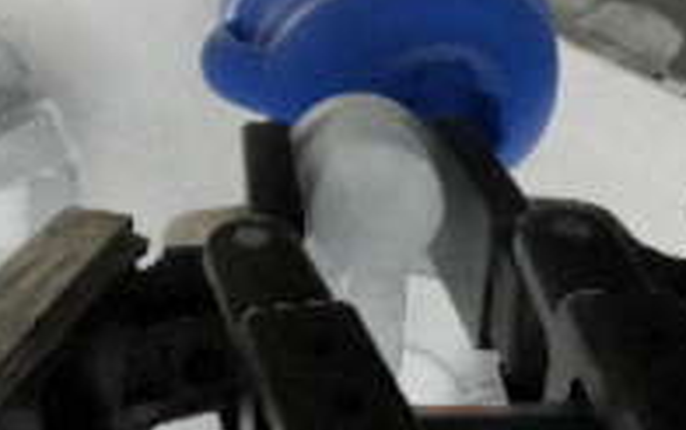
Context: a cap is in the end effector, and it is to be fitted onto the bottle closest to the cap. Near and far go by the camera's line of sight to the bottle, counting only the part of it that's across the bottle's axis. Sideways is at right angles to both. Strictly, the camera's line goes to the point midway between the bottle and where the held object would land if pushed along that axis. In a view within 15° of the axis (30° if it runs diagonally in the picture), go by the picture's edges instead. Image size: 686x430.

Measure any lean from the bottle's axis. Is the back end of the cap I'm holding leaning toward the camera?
Yes.

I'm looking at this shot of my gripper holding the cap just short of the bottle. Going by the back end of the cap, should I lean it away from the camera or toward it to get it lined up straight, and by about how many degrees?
Away from the camera, 5°

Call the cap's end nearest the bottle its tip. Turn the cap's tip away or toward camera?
toward

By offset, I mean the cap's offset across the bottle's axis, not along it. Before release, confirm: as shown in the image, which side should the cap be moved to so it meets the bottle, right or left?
Right
